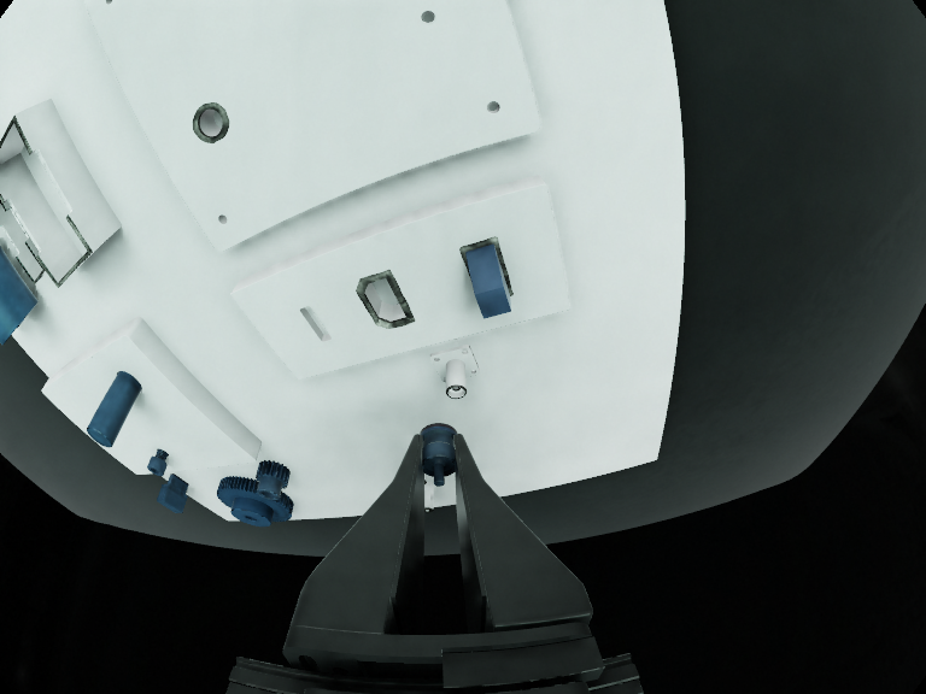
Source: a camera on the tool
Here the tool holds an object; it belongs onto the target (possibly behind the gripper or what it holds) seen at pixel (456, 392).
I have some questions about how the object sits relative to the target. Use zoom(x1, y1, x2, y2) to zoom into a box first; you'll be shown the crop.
zoom(330, 340, 520, 530)
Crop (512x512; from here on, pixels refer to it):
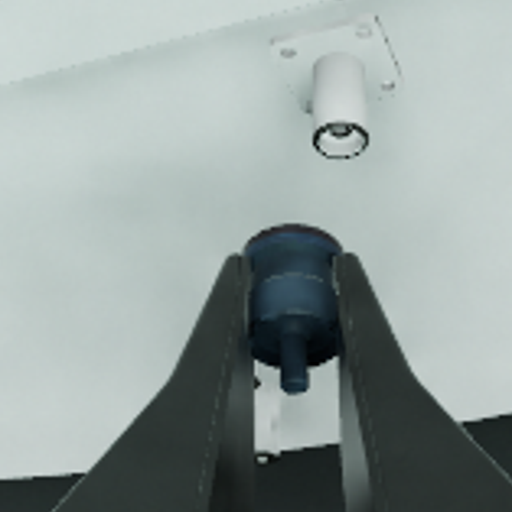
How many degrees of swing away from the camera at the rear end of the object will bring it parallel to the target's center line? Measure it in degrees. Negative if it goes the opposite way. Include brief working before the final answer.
Leading end at [292, 256]
20 mm back along its center line: [294, 376]
If it were straight, that would be at [292, 387]
The difference has a component of 9.1 px towards the camera
At about 3.57 px/mm, that's 9.1 / 3.57 = 2.5 mm
Its rear end leans asin(2.5 / 20) = 7° that way, so its leading end points away from the camera
Final answer: 7
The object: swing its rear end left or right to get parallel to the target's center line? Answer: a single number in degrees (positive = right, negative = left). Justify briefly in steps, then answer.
Leading end at [292, 256]
20 mm back along its center line: [294, 376]
If it were straight, that would be at [292, 387]
The difference has a component of 2.5 px right
At about 8.09 px/mm, that's 2.5 / 8.09 = 0.3 mm
Its rear end leans asin(0.3 / 20) = 1° that way, so its leading end points left
Final answer: -1
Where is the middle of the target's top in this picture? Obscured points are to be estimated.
[341, 142]
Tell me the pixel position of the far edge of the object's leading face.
[294, 289]
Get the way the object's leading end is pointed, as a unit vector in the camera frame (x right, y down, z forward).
[-0.05, -0.59, 0.81]
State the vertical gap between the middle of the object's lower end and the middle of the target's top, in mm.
19.7 mm
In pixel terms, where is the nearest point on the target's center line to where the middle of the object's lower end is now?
[344, 253]
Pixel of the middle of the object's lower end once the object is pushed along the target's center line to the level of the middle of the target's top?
[293, 145]
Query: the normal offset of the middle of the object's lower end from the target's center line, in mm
7.0 mm
